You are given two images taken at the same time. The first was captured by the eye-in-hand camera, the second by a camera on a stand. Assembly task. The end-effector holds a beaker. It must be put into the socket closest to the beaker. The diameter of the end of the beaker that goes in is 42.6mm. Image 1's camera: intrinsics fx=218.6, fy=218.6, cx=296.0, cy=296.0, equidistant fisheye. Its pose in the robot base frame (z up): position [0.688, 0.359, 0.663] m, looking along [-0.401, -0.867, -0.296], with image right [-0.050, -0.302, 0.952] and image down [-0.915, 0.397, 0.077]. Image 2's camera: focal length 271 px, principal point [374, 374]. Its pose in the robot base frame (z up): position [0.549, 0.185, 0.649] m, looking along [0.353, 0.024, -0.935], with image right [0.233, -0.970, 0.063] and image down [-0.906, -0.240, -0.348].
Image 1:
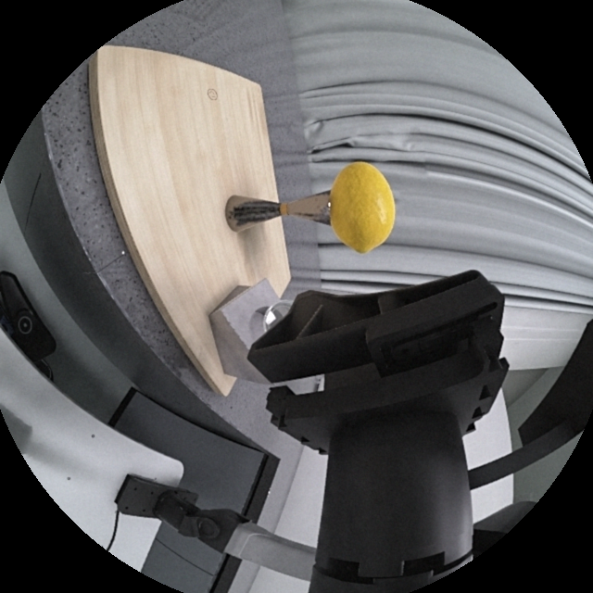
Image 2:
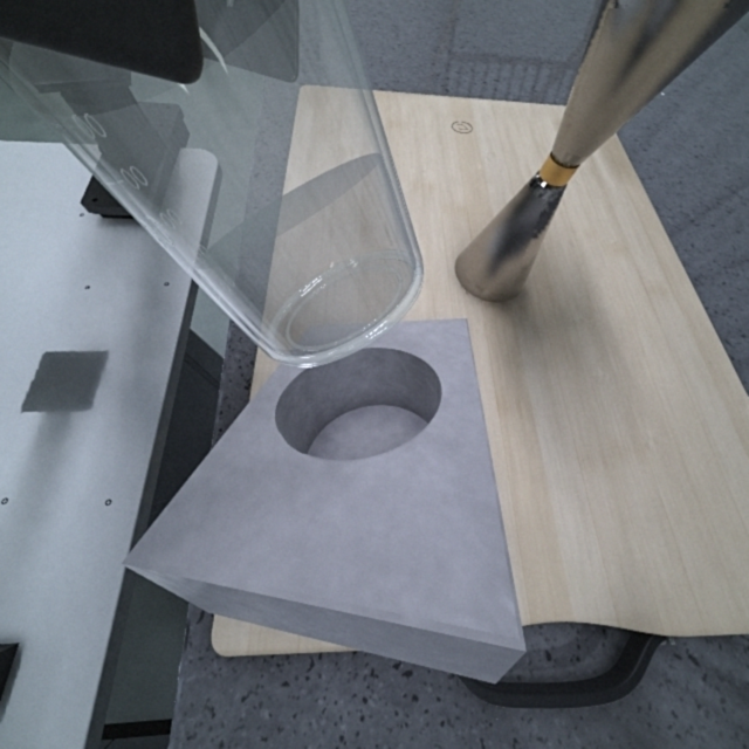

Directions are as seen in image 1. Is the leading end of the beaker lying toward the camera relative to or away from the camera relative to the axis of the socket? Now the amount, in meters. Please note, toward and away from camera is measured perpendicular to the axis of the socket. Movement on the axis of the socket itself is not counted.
Toward, 0.0015 m
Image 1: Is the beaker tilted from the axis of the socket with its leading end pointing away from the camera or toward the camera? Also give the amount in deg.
Away, 7°
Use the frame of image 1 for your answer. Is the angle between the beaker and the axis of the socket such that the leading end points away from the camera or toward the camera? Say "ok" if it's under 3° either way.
Away
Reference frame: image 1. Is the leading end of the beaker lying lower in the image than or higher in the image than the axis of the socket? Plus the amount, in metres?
Higher, 0.0032 m
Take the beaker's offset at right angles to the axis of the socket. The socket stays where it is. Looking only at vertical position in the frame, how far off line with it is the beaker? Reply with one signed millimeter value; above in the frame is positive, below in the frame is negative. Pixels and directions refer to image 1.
+3.2 mm
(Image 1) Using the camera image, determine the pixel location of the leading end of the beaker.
[282, 322]
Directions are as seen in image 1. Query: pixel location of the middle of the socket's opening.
[269, 328]
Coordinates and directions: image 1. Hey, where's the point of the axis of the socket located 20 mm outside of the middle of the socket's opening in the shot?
[281, 325]
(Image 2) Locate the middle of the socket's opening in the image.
[357, 390]
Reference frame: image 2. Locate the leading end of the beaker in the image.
[343, 307]
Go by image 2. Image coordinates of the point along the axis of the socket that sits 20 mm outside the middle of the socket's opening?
[342, 328]
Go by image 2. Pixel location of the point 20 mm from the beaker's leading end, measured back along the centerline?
[295, 225]
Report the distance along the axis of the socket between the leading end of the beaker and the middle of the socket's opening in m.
0.0241 m
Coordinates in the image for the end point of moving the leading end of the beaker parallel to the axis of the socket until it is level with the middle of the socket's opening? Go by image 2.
[360, 383]
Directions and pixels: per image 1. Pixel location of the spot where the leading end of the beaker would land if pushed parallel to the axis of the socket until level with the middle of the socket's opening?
[267, 326]
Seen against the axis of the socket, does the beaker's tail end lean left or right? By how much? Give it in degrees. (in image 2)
Left, 17°
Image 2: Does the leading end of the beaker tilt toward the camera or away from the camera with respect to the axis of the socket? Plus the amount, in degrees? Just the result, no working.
Away, 6°
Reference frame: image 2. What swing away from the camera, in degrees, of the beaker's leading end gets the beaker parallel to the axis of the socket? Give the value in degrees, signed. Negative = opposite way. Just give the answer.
-6
